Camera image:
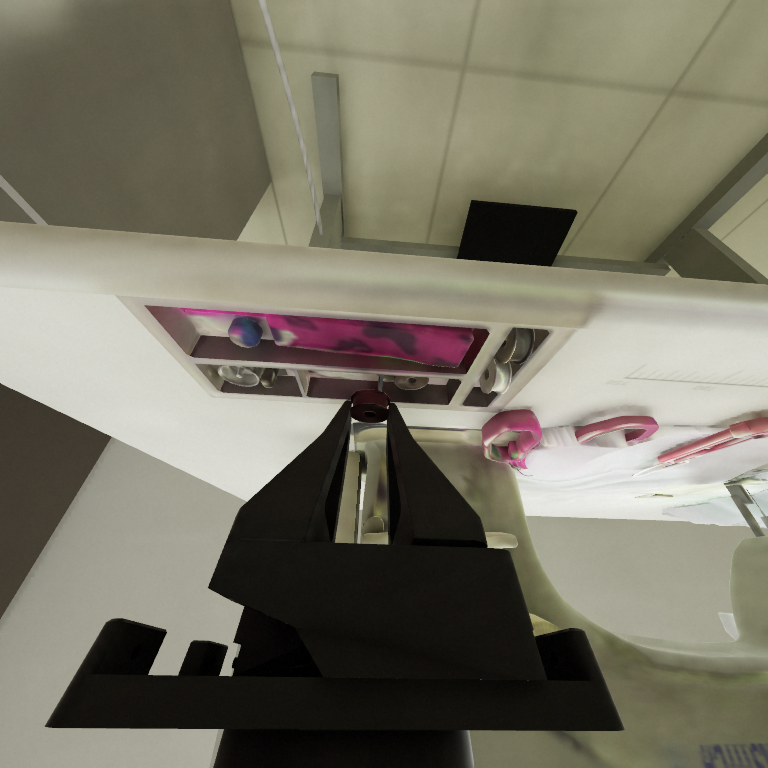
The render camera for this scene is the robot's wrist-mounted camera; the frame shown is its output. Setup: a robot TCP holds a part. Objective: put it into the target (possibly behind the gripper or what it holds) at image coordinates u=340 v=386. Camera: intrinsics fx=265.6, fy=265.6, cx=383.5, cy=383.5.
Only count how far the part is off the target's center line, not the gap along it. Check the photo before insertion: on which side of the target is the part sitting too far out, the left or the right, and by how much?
The right, 17.0 mm

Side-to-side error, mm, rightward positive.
17.0 mm

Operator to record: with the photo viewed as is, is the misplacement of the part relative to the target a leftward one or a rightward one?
Rightward

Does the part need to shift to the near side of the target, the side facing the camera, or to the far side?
far

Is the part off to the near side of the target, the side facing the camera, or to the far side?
near

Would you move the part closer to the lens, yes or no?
No
